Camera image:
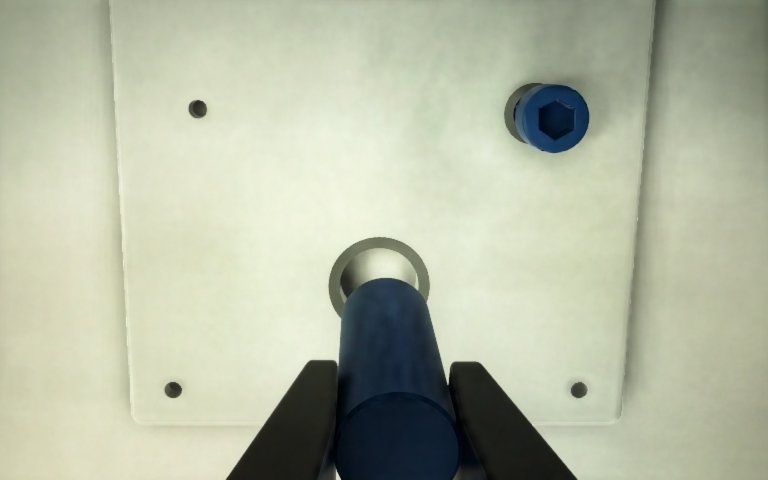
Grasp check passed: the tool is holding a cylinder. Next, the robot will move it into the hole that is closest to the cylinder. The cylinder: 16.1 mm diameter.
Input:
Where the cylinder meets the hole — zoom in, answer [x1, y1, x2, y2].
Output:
[210, 130, 560, 480]
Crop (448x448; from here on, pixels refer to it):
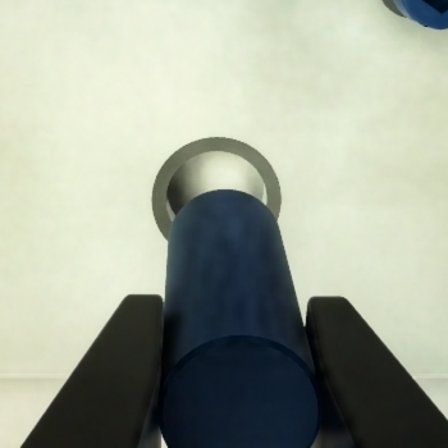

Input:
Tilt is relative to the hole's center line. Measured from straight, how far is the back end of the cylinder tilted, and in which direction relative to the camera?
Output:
2°, away from the camera

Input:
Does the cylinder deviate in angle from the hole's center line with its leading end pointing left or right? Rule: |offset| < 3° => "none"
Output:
none

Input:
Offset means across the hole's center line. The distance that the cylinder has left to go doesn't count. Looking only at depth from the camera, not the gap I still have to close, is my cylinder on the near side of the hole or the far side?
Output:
It's on the near side.

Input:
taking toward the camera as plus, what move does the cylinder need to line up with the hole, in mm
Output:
-1.7 mm
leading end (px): (224, 242)
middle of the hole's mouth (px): (216, 200)
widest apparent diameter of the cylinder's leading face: 113 px
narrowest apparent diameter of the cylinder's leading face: 106 px
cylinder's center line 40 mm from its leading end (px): (236, 371)
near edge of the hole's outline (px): (210, 151)
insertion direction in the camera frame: [-0.04, -0.21, 0.98]
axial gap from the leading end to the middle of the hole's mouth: 28.3 mm
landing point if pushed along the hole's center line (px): (218, 190)
